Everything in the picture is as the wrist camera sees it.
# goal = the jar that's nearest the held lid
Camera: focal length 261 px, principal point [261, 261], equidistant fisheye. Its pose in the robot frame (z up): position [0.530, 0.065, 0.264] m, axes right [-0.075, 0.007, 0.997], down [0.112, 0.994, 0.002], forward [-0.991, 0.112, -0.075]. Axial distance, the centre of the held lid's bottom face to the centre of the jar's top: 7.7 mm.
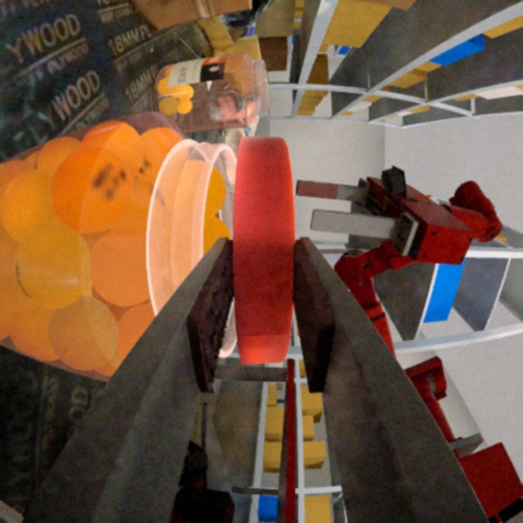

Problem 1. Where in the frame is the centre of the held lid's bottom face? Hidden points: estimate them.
[244, 250]

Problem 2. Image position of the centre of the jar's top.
[232, 250]

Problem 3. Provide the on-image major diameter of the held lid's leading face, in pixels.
228

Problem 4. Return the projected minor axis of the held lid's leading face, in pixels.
16

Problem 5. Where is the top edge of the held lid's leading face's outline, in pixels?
[245, 145]

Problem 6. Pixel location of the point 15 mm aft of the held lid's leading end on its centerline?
[271, 250]

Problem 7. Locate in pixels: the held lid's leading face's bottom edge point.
[245, 354]

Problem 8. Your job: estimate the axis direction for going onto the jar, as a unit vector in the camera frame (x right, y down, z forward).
[-1.00, 0.00, 0.07]

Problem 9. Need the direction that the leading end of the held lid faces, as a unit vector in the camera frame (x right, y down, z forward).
[-1.00, 0.00, 0.00]

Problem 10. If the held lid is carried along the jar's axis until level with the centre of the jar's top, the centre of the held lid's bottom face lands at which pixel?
[231, 250]

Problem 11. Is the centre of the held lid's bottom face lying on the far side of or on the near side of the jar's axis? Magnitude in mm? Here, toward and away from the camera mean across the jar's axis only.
Hard to tell from this view: somewhere between 6.0 mm to the near side and 8.0 mm to the far side. A closer look or another angle would help.

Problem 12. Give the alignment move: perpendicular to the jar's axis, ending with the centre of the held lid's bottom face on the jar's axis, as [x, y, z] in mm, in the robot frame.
[-2.2, 0.4, 0.0]

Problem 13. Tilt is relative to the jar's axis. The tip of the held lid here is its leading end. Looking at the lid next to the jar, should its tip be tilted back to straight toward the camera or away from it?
Its tip should be tilted back away from the camera.

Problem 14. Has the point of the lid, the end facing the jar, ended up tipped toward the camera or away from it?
Toward the camera

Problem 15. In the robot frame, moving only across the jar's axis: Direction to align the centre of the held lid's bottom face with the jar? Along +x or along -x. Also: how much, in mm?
Unclear from this view: probably between 9.0 mm -x and 4.0 mm +x. I'd look again from closer, or from another side.

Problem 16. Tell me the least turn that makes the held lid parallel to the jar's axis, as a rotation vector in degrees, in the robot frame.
[0, 4, 0]

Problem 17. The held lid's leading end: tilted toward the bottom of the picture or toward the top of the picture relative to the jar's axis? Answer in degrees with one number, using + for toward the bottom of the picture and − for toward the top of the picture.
0
